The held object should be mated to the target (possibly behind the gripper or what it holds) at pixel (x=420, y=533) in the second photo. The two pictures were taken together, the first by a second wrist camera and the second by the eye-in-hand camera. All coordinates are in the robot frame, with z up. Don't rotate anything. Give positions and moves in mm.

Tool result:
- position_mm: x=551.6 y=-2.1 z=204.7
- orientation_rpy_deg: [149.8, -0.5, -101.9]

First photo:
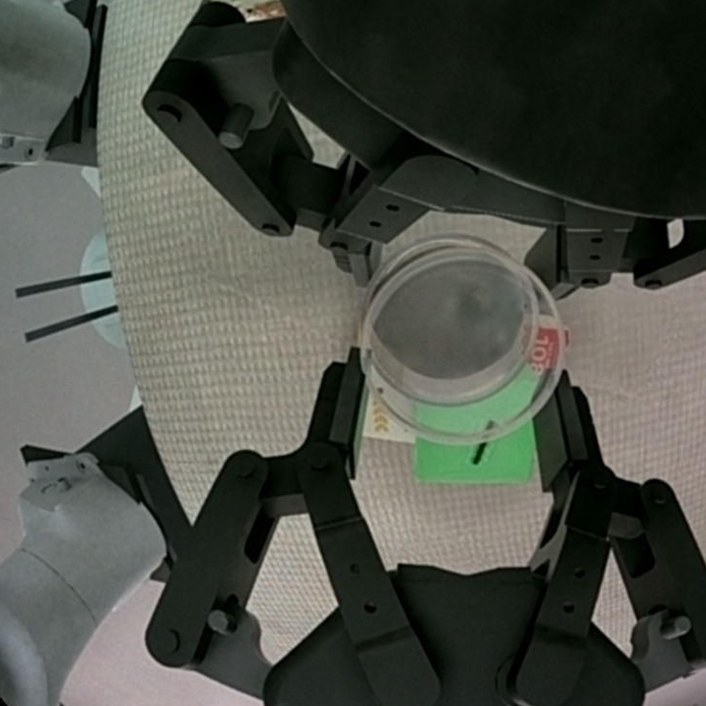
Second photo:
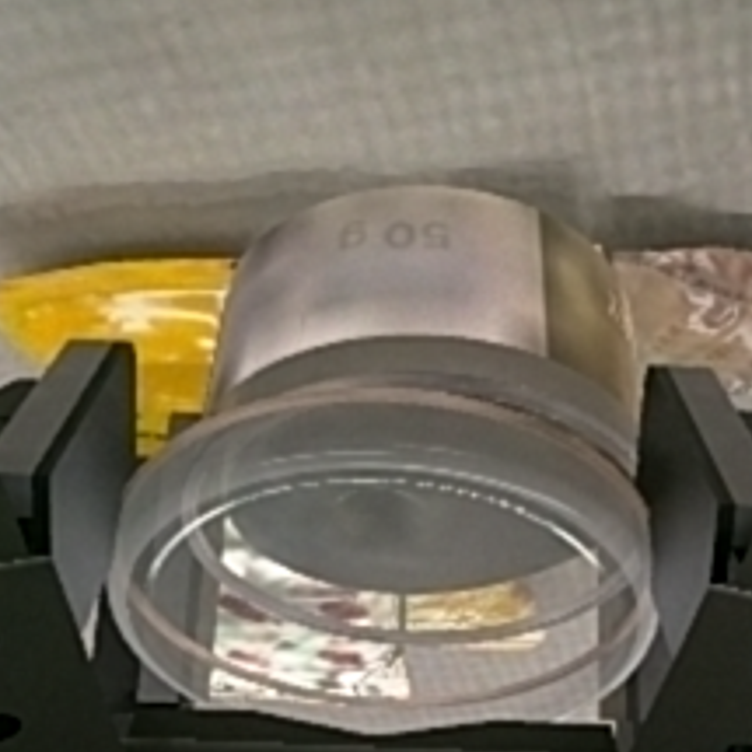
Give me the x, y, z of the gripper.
x=551.6 y=-2.1 z=204.7
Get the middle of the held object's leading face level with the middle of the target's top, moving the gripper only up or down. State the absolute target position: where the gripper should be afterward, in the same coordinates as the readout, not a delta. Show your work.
Now at x=551.6 y=-2.1 z=204.7
Move by x=0.0 y=0.0 z=-7.4
x: 551.6 + 0.0 = 551.6
y: -2.1 + 0.0 = -2.1
z: 204.7 - 7.4 = 197.3
Final answer: x=551.6 y=-2.1 z=197.3
